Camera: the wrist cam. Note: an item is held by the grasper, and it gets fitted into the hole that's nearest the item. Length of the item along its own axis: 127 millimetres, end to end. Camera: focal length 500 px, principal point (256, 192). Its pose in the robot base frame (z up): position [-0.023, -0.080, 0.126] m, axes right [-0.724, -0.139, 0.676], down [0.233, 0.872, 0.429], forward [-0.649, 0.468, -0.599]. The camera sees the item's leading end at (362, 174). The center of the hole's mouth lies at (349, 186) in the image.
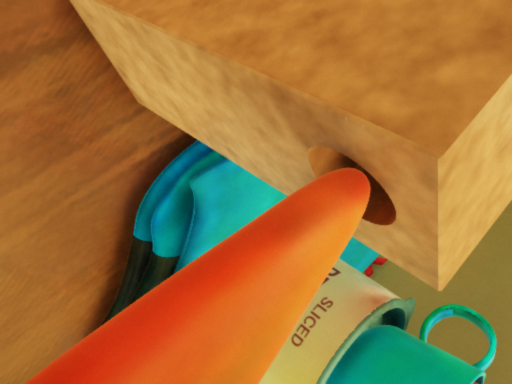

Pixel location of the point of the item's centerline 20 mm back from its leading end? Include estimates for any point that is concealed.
(274, 263)
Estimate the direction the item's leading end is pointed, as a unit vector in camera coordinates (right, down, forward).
[0.71, -0.67, 0.24]
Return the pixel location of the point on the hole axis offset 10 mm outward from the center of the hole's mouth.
(312, 228)
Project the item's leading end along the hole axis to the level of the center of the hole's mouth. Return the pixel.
(362, 174)
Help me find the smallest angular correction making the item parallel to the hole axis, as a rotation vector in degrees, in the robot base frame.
[1, -2, 1]
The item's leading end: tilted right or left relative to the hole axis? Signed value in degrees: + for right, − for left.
3
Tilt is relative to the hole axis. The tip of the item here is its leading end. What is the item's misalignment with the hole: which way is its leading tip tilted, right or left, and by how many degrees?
Right, 3 degrees
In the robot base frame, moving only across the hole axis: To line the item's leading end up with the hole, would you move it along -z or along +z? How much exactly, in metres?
0.004 m -z
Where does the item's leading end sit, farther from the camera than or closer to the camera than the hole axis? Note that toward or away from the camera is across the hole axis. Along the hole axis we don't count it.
Closer
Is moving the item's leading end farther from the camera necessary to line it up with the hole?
Yes
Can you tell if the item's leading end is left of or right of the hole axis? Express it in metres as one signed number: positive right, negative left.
0.000
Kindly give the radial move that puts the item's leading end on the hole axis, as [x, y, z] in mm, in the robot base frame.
[-3.7, 5.1, -4.0]
